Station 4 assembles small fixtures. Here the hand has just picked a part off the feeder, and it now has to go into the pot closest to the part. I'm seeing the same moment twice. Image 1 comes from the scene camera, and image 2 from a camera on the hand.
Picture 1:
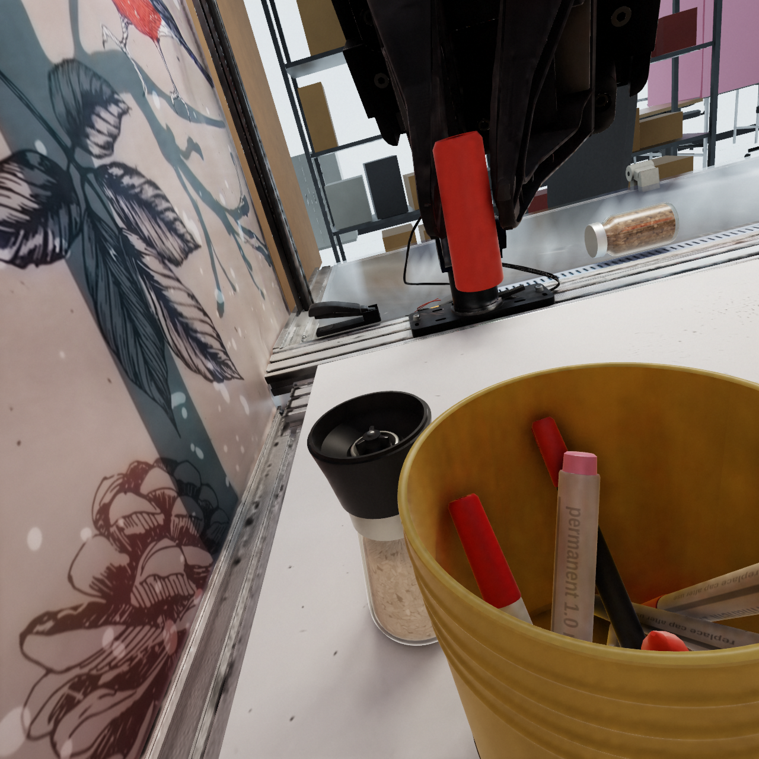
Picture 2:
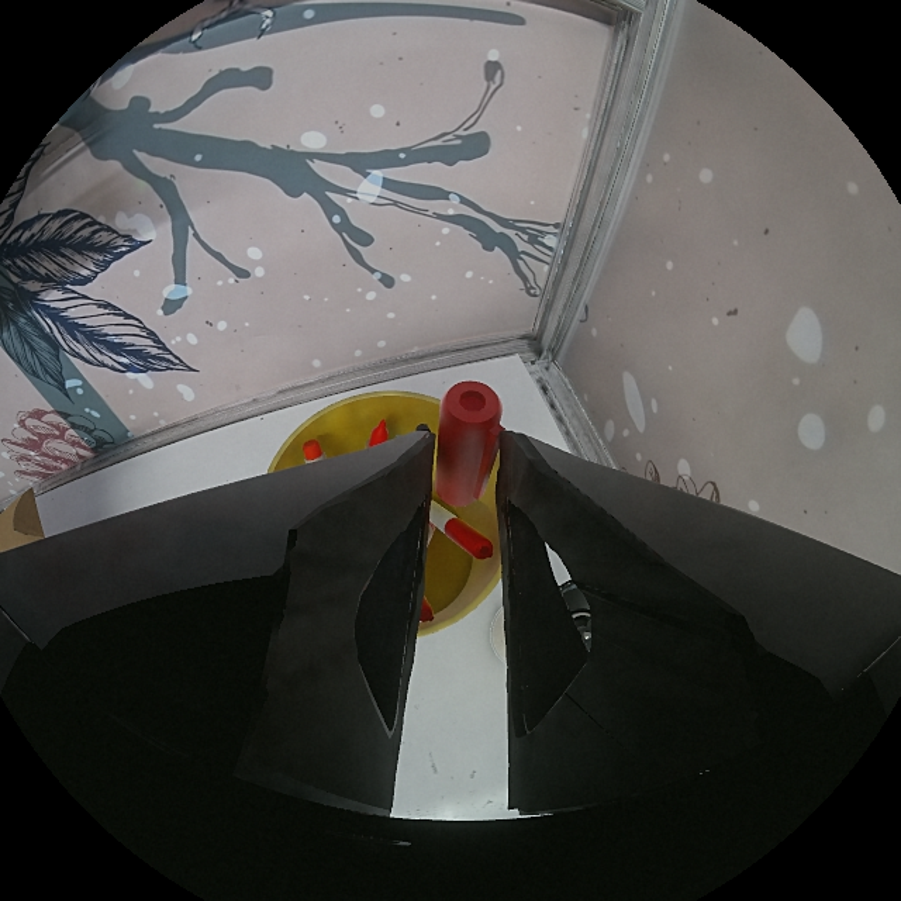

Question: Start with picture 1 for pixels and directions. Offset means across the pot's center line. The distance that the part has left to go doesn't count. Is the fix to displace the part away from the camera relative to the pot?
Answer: No

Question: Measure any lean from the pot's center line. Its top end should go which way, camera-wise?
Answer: Away from the camera.

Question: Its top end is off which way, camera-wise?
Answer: Toward the camera.
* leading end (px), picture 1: (479, 282)
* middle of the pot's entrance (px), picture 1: (602, 457)
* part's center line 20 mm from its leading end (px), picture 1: (467, 211)
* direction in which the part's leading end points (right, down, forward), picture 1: [0.25, 0.85, 0.46]
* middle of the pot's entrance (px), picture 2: (383, 500)
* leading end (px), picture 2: (458, 485)
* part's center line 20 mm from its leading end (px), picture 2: (464, 448)
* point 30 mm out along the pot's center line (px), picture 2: (374, 472)
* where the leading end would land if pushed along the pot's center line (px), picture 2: (448, 531)
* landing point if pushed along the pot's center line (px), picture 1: (504, 435)
